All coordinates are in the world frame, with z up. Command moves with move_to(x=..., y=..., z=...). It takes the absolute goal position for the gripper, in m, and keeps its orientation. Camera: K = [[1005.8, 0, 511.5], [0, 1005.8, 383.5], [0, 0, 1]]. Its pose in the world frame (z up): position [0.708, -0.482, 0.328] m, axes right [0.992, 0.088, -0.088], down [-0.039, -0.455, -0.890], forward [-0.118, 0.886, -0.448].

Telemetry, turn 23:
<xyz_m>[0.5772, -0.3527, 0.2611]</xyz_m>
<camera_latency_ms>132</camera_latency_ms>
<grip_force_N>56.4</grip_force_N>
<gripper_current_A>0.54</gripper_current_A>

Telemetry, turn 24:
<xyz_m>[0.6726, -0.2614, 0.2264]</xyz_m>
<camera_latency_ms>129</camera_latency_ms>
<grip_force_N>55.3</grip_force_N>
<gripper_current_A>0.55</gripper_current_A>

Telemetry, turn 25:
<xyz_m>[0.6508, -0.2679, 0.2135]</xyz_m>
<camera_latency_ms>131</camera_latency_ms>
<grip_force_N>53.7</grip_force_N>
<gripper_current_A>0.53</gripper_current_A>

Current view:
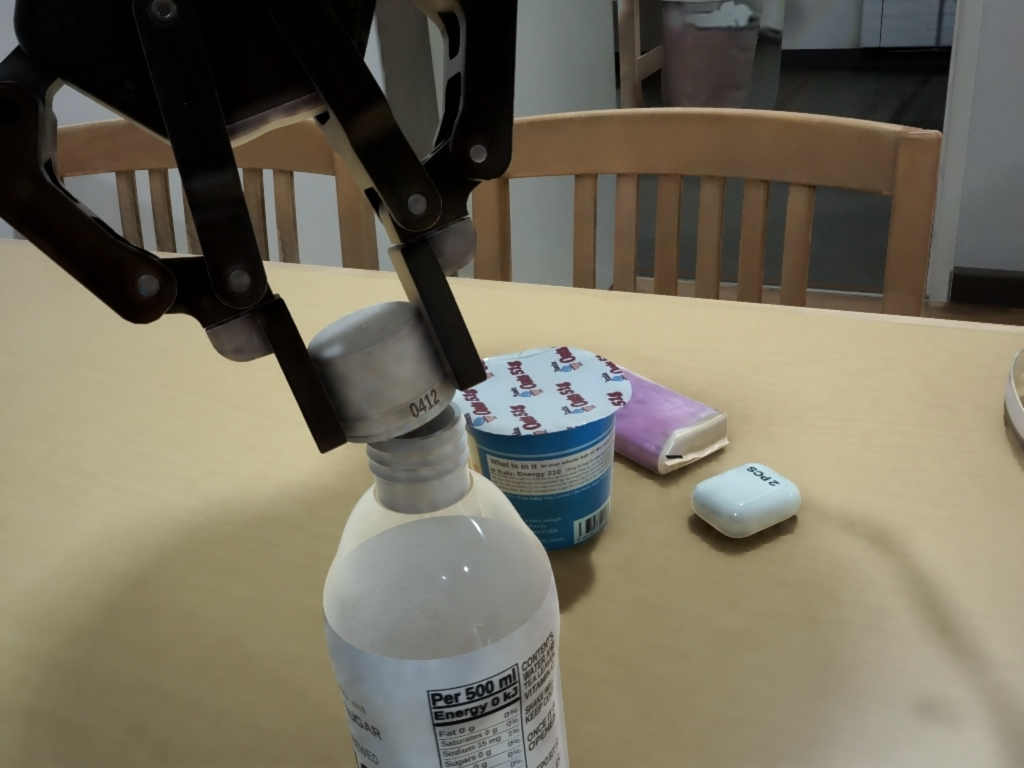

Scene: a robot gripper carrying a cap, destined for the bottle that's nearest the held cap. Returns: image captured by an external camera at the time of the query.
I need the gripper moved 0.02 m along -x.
move_to(x=0.6308, y=-0.2679, z=0.2135)
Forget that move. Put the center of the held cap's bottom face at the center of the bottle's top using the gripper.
move_to(x=0.6536, y=-0.2633, z=0.2081)
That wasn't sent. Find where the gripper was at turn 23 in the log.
[0.5772, -0.3527, 0.2611]
